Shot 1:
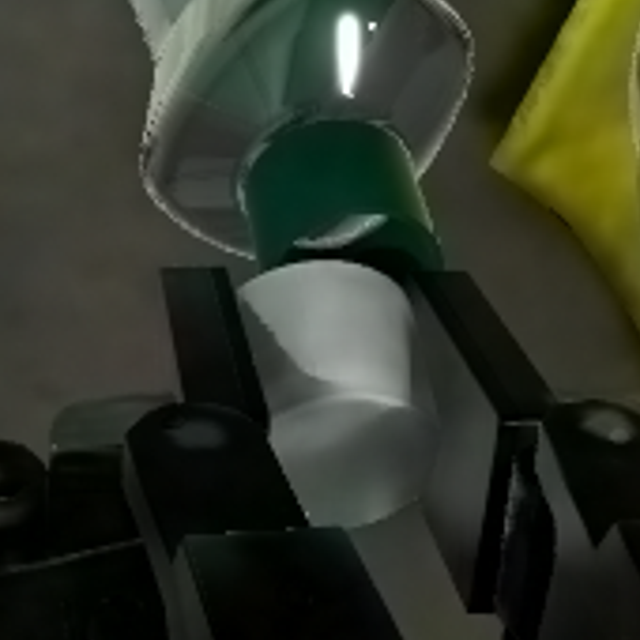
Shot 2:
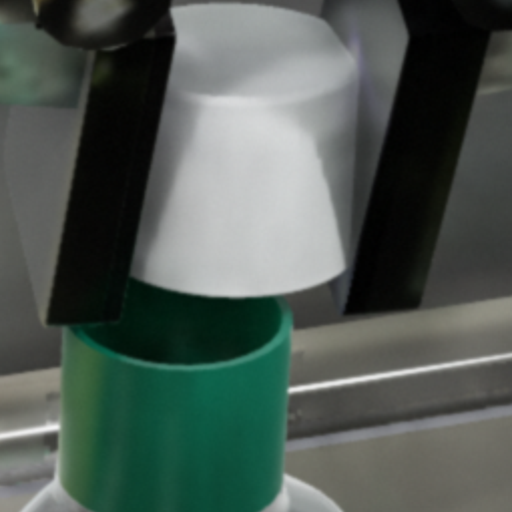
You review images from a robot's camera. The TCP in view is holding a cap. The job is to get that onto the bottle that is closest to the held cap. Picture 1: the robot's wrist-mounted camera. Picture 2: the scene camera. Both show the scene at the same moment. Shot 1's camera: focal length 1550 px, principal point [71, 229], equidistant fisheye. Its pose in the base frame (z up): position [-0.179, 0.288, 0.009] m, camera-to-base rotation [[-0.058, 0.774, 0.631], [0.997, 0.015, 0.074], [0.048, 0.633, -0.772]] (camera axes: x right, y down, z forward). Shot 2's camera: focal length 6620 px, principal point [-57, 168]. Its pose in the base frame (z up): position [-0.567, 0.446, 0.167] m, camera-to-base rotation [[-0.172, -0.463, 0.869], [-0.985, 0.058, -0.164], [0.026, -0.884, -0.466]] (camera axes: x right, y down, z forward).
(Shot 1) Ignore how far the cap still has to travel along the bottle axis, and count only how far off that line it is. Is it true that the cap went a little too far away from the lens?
Yes
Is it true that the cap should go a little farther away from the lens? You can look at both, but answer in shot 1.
No
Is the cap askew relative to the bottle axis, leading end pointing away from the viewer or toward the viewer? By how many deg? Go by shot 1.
4° toward
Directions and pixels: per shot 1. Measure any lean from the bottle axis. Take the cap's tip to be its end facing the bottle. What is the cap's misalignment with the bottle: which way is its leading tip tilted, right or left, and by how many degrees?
Right, 2 degrees
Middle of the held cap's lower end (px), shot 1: [309, 334]
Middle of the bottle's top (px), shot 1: [354, 280]
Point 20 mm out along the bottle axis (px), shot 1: [390, 411]
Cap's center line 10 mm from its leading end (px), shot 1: [323, 405]
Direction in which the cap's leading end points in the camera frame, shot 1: [-0.04, -0.69, 0.72]
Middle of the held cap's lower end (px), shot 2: [227, 244]
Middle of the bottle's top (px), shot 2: [177, 313]
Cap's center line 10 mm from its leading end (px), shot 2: [231, 140]
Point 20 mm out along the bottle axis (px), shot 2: [187, 111]
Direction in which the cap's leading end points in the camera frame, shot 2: [-0.02, 0.92, 0.40]
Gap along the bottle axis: 4.4 mm
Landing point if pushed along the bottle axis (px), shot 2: [225, 288]
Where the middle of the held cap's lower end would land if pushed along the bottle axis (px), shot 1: [303, 307]
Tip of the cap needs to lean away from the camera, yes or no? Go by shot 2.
Yes
